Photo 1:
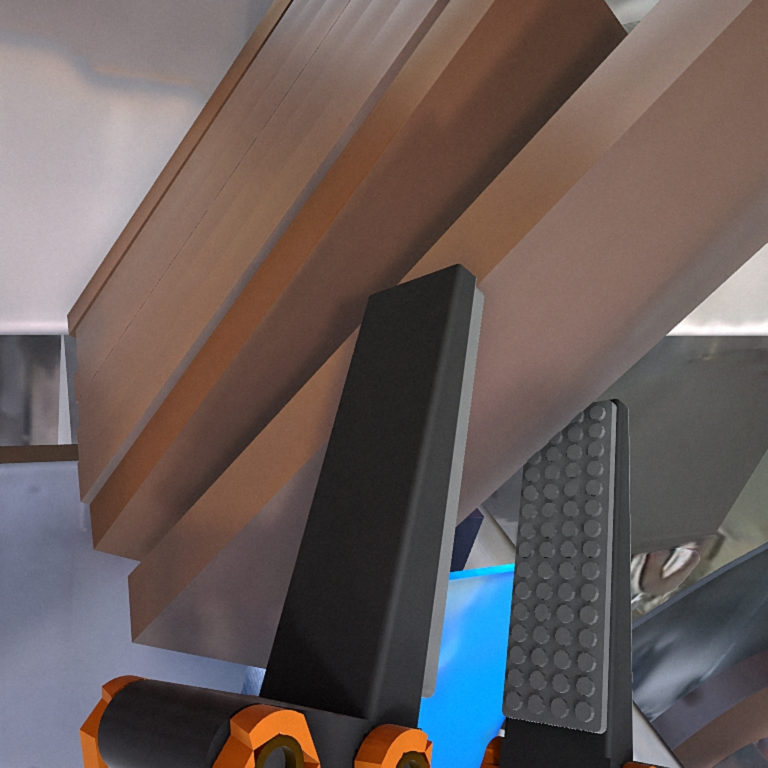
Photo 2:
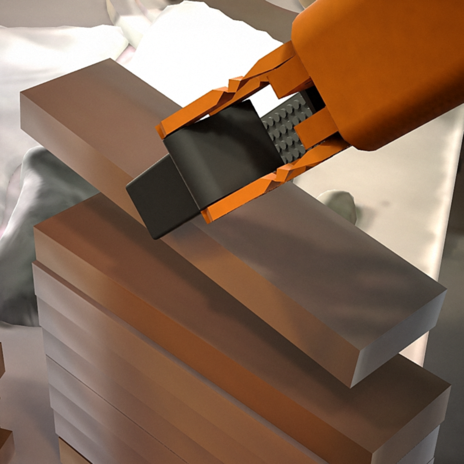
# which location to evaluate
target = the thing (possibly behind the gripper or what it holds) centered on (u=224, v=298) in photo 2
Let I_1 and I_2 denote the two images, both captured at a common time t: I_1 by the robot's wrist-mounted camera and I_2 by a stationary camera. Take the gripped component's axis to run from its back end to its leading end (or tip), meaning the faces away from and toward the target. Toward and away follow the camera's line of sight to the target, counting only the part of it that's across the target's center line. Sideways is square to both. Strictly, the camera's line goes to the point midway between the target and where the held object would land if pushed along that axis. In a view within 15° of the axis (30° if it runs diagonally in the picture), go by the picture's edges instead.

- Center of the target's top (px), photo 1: (366, 317)
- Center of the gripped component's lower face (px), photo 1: (457, 347)
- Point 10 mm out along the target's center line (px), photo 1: (381, 336)
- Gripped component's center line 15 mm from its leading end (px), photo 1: (488, 389)
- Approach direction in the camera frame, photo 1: [-0.38, -0.52, 0.77]
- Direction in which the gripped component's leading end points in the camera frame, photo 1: [-0.32, -0.60, 0.74]
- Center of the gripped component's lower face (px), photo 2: (211, 219)
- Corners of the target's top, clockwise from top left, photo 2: (31, 226), (115, 183), (453, 384), (372, 454)
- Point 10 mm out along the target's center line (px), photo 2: (225, 277)
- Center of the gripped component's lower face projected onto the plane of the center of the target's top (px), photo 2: (210, 282)
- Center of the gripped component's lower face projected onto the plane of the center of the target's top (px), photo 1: (401, 289)

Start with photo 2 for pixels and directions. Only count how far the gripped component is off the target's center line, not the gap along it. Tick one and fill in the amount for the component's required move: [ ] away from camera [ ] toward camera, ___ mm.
Toward camera, 9 mm

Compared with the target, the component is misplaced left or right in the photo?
Left

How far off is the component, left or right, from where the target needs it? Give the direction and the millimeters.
6 mm left

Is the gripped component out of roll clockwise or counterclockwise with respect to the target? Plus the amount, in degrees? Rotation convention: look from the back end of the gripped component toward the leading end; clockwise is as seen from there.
Clockwise, 2 degrees

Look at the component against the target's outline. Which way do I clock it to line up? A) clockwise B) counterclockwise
B

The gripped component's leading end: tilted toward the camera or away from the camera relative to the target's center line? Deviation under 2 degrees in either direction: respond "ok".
Away

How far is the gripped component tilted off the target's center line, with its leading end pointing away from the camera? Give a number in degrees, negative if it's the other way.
4

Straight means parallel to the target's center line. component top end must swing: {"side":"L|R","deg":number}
{"side":"L","deg":5}

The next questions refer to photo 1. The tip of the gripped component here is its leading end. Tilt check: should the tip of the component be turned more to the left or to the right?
left

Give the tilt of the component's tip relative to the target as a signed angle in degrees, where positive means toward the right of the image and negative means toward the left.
+6°
